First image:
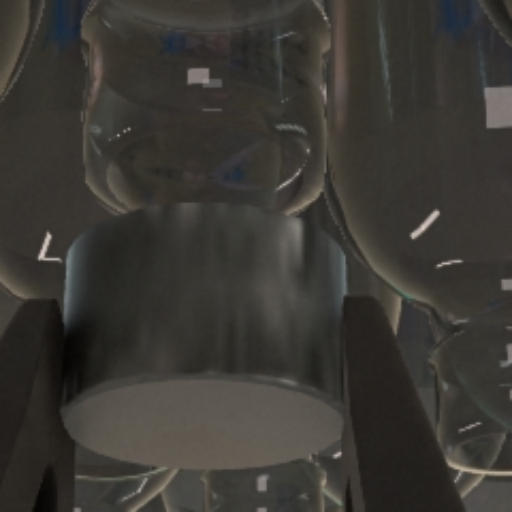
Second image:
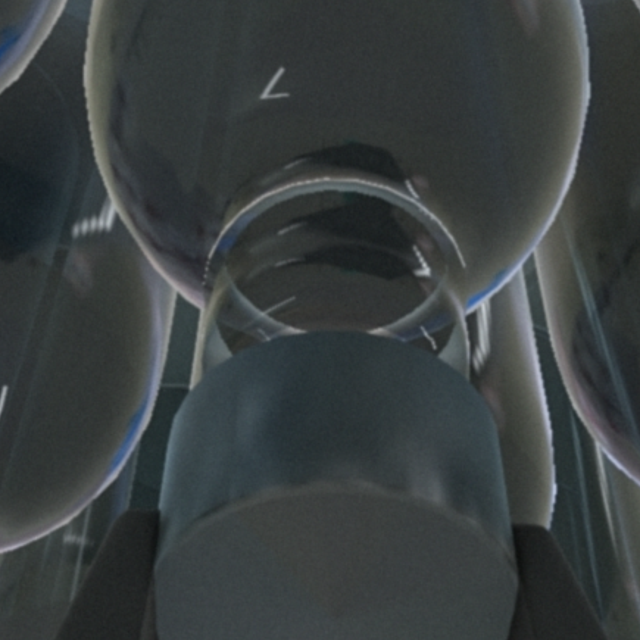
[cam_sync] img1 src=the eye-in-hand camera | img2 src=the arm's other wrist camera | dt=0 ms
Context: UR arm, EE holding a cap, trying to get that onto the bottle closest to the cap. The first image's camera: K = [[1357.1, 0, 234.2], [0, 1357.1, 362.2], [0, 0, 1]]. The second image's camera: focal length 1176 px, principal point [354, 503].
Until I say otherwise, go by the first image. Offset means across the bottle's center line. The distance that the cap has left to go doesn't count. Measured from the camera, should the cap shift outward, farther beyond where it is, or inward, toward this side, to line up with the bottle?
Inward
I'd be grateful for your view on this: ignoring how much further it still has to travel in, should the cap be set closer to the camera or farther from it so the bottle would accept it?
closer
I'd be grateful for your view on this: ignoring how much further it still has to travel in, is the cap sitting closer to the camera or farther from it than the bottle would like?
farther
